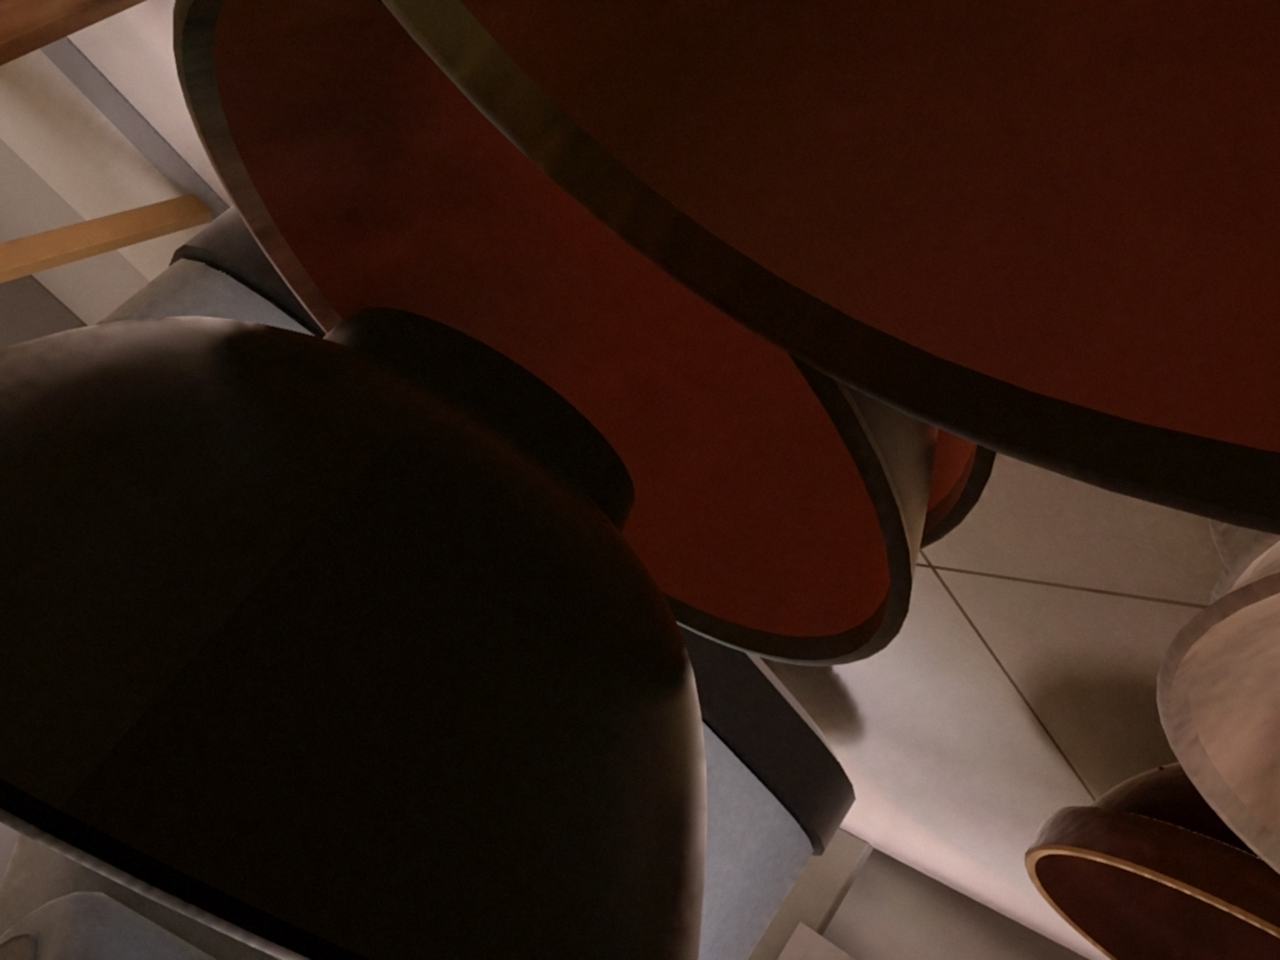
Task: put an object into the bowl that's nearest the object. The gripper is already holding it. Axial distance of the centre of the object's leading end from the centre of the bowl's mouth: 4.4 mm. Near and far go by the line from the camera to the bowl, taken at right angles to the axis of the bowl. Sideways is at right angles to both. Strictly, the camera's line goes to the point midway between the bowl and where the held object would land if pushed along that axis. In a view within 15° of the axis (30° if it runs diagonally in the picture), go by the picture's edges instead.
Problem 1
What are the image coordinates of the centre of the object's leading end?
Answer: [488, 423]

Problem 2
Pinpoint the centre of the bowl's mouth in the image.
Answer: [519, 396]

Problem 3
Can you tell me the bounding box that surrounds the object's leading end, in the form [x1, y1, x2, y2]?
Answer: [342, 303, 637, 518]

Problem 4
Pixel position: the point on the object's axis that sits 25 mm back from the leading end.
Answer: [395, 563]

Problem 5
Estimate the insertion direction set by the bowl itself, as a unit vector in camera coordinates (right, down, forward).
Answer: [0.60, -0.72, 0.35]

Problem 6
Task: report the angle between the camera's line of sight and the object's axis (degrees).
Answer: 69

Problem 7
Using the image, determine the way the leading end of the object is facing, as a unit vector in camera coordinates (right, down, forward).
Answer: [0.45, -0.81, 0.38]

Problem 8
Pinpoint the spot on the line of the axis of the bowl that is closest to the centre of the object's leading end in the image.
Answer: [499, 416]

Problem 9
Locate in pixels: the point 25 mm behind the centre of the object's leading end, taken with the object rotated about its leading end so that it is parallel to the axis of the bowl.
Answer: [369, 547]

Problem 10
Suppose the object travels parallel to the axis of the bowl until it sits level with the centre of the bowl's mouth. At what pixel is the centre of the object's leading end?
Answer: [507, 404]

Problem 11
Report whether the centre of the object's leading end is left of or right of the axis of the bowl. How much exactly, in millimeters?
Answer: 0.5 mm left

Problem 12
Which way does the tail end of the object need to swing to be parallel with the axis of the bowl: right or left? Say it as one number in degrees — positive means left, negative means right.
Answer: 9

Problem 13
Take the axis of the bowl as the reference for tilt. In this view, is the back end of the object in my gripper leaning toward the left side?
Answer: No

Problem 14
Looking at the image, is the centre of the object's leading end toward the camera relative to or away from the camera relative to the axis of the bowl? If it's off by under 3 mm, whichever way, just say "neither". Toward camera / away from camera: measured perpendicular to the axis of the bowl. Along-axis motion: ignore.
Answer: Away

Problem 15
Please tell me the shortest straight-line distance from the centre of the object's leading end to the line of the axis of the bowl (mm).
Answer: 6.3
